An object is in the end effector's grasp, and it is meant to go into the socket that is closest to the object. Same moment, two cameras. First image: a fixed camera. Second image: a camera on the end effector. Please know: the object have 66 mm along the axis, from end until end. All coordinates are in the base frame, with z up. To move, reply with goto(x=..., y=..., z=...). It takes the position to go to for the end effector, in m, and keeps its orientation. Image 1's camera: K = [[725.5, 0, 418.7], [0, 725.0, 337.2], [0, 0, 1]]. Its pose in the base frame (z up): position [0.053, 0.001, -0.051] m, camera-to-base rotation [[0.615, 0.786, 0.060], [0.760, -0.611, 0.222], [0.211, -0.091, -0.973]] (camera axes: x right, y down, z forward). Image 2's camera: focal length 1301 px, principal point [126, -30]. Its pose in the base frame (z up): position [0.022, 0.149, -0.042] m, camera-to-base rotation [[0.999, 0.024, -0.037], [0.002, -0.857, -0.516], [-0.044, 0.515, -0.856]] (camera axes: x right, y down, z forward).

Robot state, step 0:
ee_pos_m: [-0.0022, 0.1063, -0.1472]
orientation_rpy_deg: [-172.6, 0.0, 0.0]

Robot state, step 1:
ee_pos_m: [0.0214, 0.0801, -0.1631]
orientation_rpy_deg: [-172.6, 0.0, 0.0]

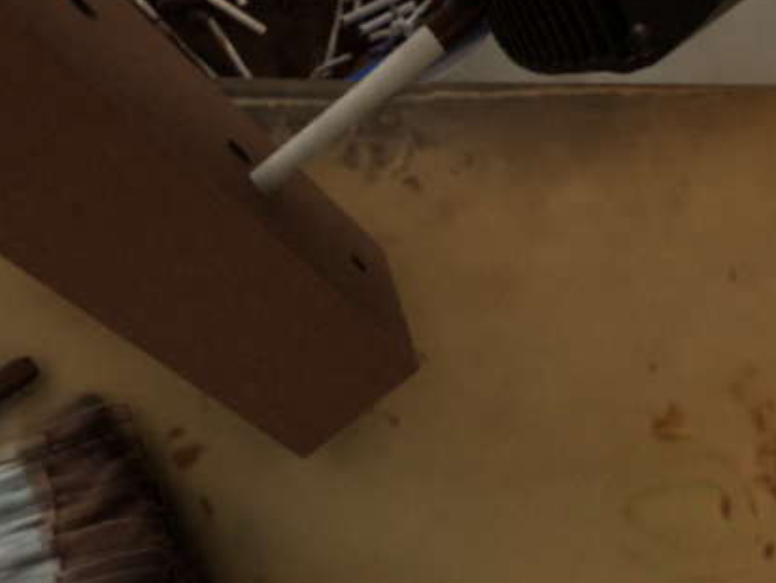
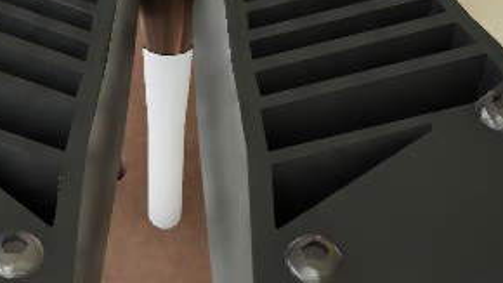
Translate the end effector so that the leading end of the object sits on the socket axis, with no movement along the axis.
goto(x=0.0127, y=0.0834, z=-0.1700)

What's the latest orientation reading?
[-172.6, 0.0, 0.0]

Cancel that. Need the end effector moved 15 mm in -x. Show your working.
Now at [0.0214, 0.0801, -0.1631]
Move by [-0.0150, 0.0000, 0.0000]
x: 0.0214 - 0.0150 = 0.0064
y: 0.0801 + 0.0000 = 0.0801
z: -0.1631 + 0.0000 = -0.1631
Answer: goto(x=0.0064, y=0.0801, z=-0.1631)
